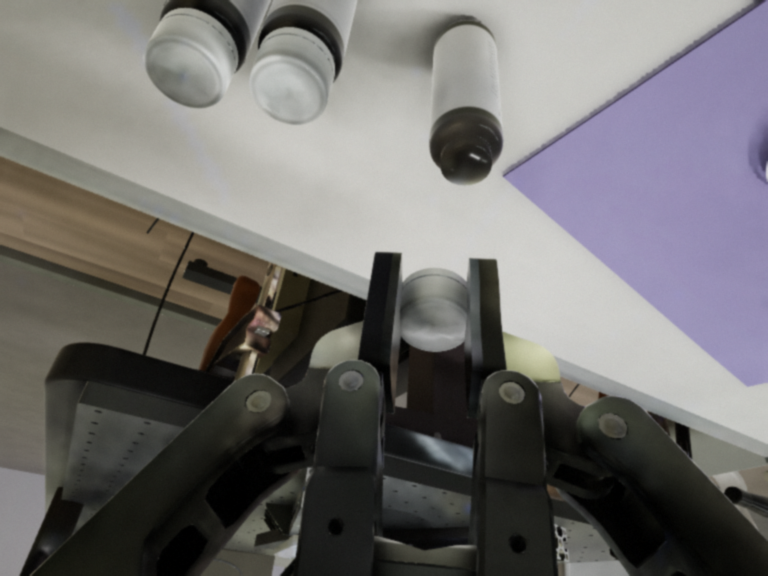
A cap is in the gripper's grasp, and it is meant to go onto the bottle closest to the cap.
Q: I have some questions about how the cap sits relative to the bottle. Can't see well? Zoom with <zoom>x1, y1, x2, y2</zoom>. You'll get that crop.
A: <zoom>290, 10, 630, 350</zoom>
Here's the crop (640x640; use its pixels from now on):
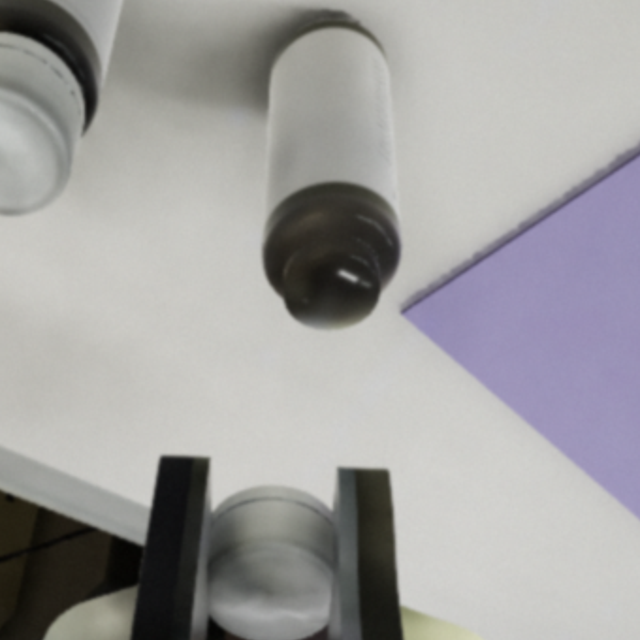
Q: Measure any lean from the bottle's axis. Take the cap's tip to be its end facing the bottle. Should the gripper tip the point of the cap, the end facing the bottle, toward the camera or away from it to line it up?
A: Toward the camera
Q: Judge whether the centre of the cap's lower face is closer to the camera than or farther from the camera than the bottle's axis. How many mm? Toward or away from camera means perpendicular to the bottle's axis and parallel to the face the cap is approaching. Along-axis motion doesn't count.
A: Farther, 14.3 mm
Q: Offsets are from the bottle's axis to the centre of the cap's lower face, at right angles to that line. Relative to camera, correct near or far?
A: Near
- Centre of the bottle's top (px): (331, 295)
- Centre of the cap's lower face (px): (272, 537)
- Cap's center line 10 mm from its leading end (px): (270, 580)
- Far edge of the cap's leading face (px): (273, 586)
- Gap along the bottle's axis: 39.5 mm
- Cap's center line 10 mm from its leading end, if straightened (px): (271, 591)
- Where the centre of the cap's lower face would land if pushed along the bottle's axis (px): (278, 356)
